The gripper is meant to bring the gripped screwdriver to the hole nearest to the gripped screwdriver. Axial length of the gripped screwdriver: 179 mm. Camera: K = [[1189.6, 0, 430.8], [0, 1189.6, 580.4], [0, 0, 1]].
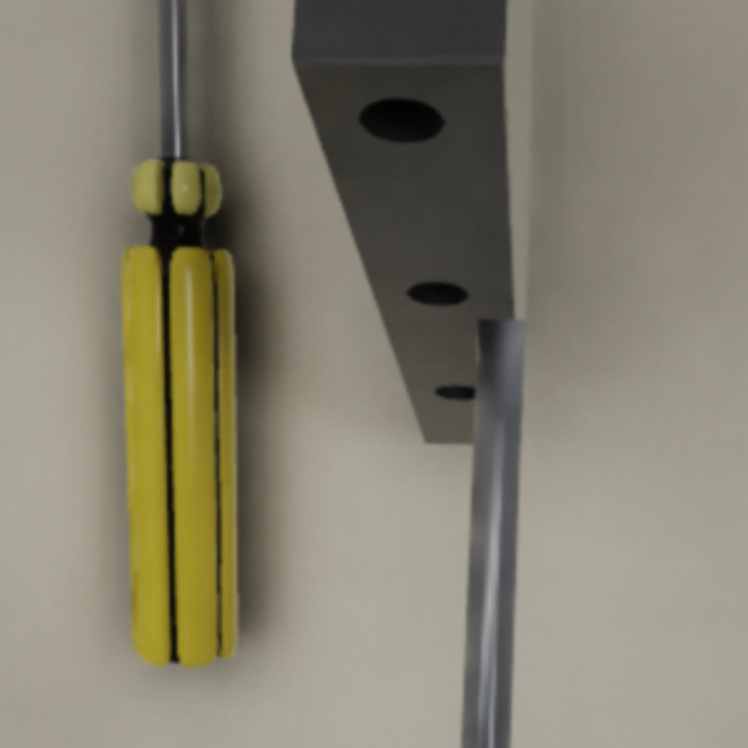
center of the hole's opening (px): [438, 294]
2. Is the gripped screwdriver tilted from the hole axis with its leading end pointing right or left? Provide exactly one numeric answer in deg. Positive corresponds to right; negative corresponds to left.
0
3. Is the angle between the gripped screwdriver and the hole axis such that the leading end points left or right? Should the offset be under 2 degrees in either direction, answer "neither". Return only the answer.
neither
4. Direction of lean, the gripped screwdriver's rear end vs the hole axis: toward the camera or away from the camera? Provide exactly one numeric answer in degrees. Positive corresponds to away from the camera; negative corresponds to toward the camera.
-1
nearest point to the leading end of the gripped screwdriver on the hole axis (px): [436, 320]
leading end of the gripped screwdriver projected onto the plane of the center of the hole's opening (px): [502, 295]
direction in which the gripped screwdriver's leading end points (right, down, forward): [0.04, -0.99, 0.16]
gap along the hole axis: 0.0029 m
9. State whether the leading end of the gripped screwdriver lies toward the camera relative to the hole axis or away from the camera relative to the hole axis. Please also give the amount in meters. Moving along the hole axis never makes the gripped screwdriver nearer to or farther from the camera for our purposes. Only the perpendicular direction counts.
toward, 0.0004 m
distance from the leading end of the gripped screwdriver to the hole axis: 0.0069 m
